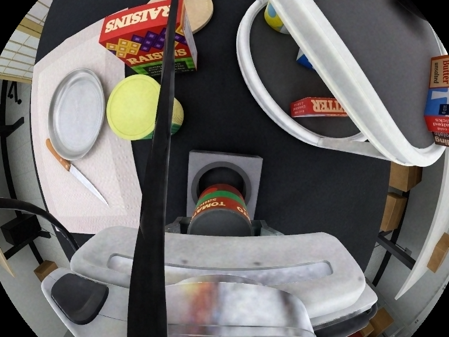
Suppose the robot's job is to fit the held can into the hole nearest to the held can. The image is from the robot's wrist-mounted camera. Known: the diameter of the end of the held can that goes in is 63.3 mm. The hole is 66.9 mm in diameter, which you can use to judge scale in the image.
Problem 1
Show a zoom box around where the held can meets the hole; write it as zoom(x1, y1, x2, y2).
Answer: zoom(180, 140, 300, 260)
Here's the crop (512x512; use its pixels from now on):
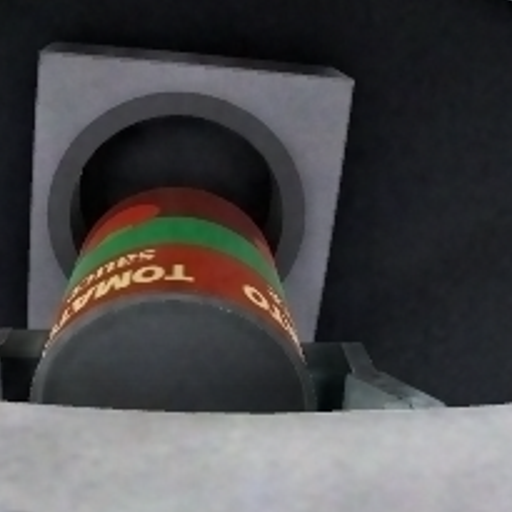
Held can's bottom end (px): (175, 281)
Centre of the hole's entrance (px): (176, 220)
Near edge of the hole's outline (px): (172, 115)
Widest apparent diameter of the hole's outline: 214 px
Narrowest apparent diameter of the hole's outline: 200 px
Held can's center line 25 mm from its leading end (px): (174, 315)
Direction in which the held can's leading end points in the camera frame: [-0.01, -0.19, 0.98]
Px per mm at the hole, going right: 3.2
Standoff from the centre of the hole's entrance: 0.9 mm
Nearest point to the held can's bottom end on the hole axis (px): (176, 221)
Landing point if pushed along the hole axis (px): (175, 280)
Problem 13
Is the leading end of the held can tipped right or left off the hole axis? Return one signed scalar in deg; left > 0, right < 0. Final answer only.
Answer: -1
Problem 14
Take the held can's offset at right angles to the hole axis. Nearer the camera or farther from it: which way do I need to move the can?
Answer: Nearer the camera.
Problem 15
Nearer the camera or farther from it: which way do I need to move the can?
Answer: Nearer the camera.
